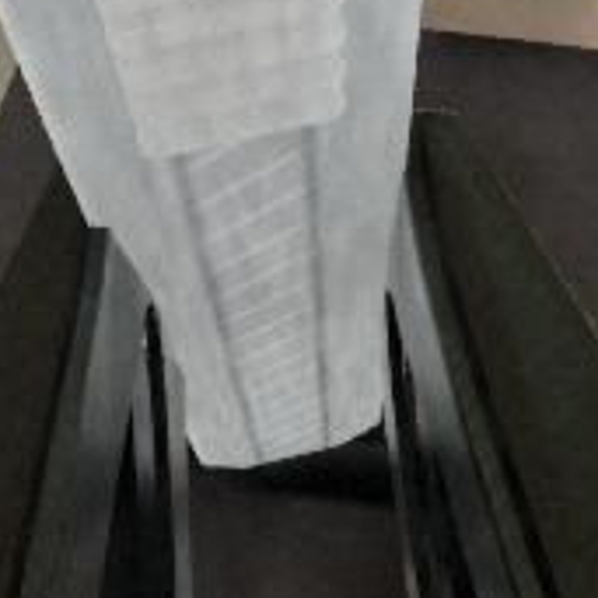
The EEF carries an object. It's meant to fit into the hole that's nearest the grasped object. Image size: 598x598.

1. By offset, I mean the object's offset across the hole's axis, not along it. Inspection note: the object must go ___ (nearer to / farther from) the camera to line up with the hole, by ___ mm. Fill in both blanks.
Nearer to, 4.1 mm
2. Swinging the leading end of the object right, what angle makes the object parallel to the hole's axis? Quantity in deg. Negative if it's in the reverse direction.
0.5
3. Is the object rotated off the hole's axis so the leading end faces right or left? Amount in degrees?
left, 0.5 degrees
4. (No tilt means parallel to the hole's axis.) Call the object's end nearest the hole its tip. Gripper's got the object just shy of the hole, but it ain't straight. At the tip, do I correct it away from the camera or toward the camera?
Toward
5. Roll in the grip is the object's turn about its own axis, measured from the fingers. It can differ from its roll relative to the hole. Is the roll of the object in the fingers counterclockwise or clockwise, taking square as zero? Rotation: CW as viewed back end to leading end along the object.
counterclockwise
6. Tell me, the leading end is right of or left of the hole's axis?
left
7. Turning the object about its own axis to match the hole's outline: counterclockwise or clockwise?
clockwise
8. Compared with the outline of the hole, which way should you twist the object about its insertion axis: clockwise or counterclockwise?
Twist it clockwise.
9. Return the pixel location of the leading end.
(288, 433)
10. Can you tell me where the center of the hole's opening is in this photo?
(340, 468)
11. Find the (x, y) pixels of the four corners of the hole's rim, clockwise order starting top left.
(253, 427), (437, 451), (430, 509), (242, 484)
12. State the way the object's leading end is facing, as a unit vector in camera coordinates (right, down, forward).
[-0.01, 0.47, 0.89]
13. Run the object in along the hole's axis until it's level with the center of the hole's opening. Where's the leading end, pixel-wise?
(289, 441)
